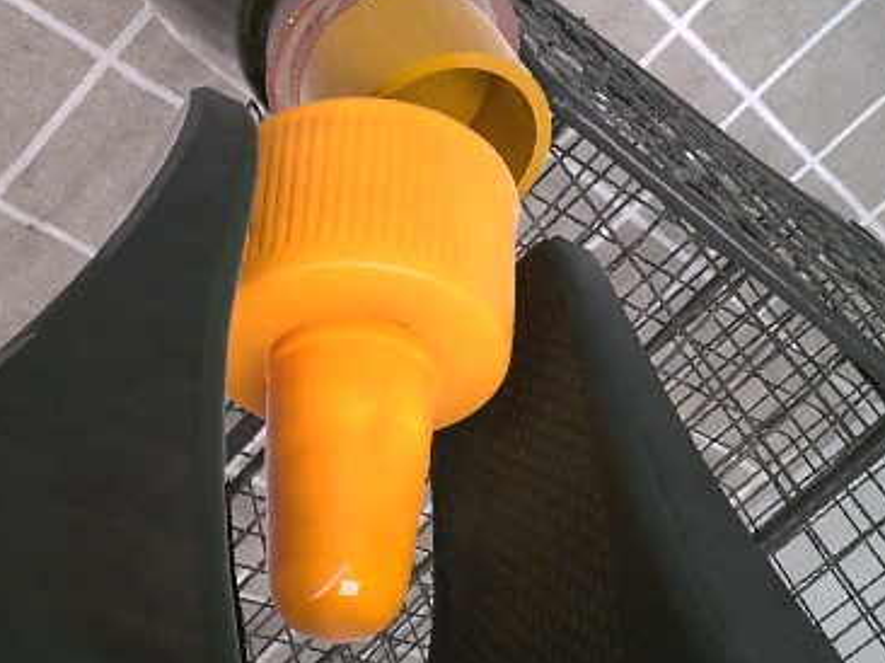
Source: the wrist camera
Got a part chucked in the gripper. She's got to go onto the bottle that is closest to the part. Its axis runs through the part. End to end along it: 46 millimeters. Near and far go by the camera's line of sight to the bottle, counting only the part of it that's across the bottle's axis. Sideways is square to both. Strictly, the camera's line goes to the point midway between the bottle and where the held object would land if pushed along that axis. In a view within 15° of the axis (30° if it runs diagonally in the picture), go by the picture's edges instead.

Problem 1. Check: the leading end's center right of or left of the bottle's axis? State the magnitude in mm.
Left, 10.2 mm
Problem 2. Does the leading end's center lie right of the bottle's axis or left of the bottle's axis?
Left
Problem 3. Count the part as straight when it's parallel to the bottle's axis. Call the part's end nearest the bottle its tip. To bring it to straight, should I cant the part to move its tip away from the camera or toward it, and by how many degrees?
Tip away from the camera, 3°
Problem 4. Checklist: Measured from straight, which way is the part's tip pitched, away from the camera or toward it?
The tip is pitched 3° toward the camera.
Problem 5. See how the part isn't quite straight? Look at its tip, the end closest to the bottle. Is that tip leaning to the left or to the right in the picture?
Right
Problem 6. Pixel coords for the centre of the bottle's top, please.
(445, 154)
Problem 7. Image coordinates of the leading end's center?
(365, 206)
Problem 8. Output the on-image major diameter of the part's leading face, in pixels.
305 px
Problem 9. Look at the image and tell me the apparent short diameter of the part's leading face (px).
206 px
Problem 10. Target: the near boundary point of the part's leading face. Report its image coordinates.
(299, 101)
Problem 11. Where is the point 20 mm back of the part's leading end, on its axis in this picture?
(355, 365)
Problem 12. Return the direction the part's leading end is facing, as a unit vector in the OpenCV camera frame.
[0.04, -0.77, 0.64]
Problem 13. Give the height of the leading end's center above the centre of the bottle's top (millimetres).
5.8 mm
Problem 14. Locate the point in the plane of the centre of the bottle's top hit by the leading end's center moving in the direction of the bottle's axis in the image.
(350, 176)
